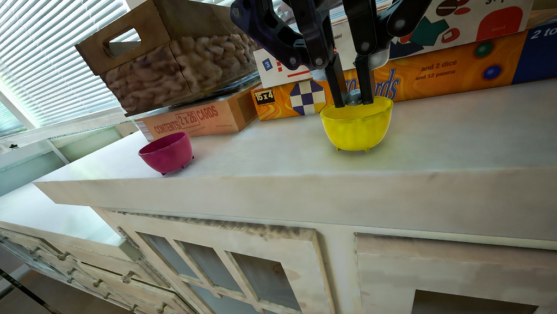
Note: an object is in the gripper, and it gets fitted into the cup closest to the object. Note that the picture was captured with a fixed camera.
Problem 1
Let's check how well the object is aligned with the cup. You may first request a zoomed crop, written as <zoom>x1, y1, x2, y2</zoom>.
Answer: <zoom>270, 30, 430, 190</zoom>
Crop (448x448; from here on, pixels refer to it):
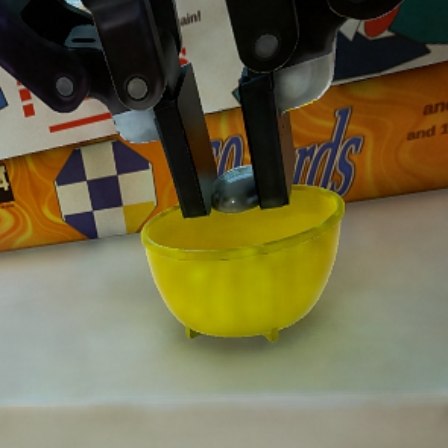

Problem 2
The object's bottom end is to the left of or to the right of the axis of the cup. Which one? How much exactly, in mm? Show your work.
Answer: Lower end at [242, 198], cup at [235, 215]
Gap along the axis ≈ 5.0 mm
Pushed straight in, it lands at [243, 214]
Its miss has a component of 8.2 px to the right
Scale that way ≈ 3.51 px/mm
Offset = 8.2 / 3.51 = 2.3 mm
So: Right, 2.3 mm

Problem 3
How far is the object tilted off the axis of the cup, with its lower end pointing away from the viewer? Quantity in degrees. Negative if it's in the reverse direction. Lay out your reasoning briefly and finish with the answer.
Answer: Lower end at [242, 198]
10 mm back along its center line: [236, 170]
If it were straight, that would be at [240, 165]
The difference has a component of 2.6 px toward the viewer
At about 0.9 px/mm, that's 2.6 / 0.9 = 2.9 mm
Its tail end leans asin(2.9 / 10) = 17° that way, so its lower end points away from the viewer
So: 17

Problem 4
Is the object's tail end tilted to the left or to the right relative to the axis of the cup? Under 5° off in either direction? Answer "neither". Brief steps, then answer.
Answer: Lower end at [242, 198]
10 mm back along its center line: [236, 170]
If it were straight, that would be at [240, 165]
The difference has a component of 4.5 px to the left
At about 3.72 px/mm, that's 4.5 / 3.72 = 1.2 mm
Its tail end leans asin(1.2 / 10) = 7° that way, so its lower end points to the right
So: Left

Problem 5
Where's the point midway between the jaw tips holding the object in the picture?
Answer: [239, 192]

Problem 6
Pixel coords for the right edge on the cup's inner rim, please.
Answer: [335, 200]

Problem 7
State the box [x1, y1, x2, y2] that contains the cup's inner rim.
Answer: [147, 185, 335, 250]

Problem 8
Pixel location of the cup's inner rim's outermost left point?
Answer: [147, 228]

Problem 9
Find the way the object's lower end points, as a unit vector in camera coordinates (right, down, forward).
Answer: [0.45, 0.63, 0.64]

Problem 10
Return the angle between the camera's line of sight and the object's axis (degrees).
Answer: 55°
